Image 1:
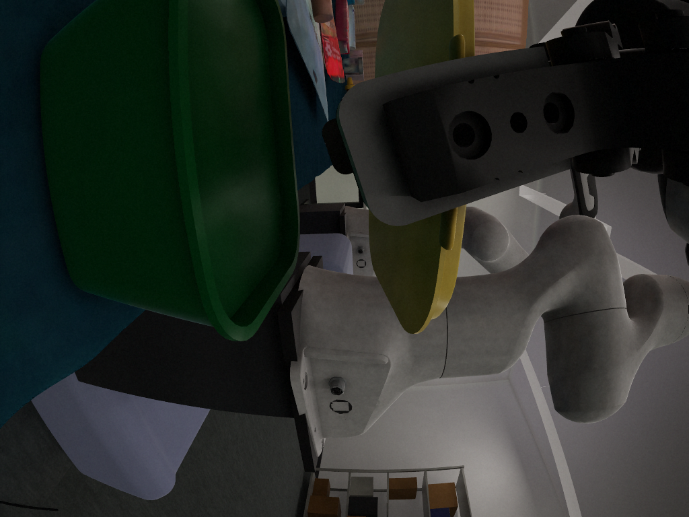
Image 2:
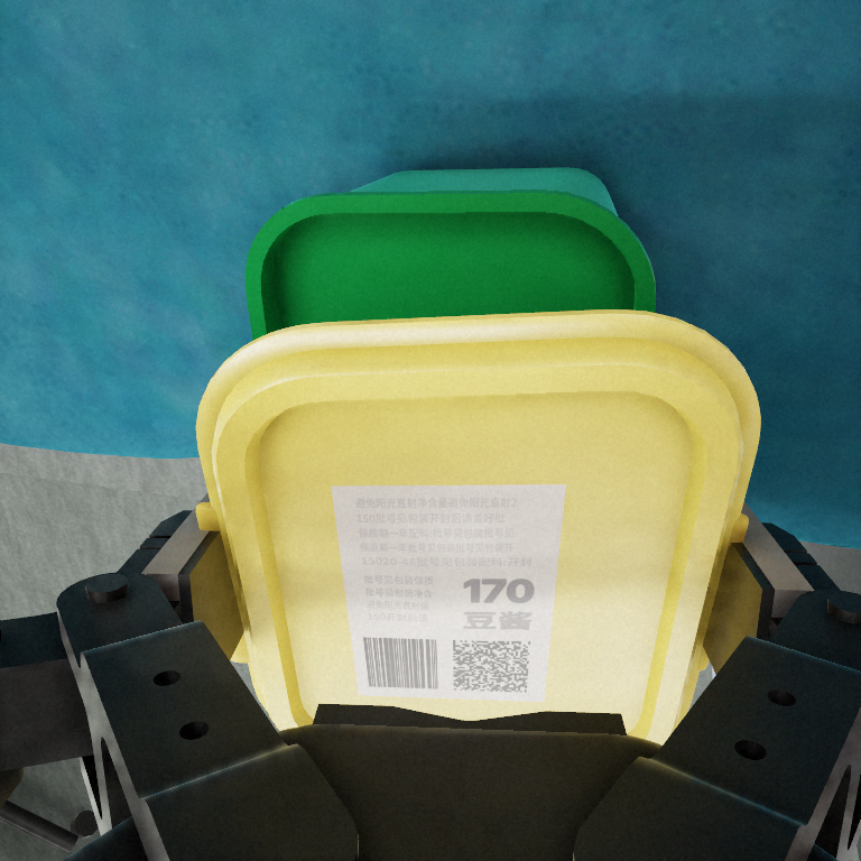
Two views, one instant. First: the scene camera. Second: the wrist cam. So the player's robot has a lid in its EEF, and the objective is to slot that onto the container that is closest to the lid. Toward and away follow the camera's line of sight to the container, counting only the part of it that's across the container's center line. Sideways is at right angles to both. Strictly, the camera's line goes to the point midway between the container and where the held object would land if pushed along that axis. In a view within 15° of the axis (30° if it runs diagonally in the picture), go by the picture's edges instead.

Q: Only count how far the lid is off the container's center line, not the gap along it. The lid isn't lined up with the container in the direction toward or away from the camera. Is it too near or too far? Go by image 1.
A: Too far
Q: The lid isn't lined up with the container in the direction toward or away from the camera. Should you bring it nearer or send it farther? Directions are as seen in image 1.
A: Nearer
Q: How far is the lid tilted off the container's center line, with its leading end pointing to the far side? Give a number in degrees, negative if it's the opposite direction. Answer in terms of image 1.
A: -10
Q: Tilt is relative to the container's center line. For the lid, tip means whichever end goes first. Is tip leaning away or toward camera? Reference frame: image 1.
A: toward
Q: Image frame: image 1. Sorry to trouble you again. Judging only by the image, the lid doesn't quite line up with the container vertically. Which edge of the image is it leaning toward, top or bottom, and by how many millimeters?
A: Bottom, 4 mm
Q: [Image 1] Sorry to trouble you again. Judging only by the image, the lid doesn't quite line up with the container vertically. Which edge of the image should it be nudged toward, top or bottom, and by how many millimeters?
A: Top, 4 mm
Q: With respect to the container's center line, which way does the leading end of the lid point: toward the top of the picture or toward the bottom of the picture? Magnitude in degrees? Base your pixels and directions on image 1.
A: 6° up
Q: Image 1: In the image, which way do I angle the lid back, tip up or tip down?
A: Tip down
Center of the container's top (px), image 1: (258, 125)
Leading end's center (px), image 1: (396, 129)
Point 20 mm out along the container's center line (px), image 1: (338, 117)
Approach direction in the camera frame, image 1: [-0.99, 0.03, 0.10]
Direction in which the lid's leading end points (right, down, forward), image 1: [-1.00, 0.00, -0.10]
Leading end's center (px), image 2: (467, 579)
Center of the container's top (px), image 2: (442, 436)
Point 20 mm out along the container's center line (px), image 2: (417, 498)
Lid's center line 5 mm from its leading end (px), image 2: (467, 603)
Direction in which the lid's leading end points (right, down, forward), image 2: [0.05, -0.61, 0.79]
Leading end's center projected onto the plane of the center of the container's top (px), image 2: (502, 457)
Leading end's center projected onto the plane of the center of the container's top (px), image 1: (272, 137)
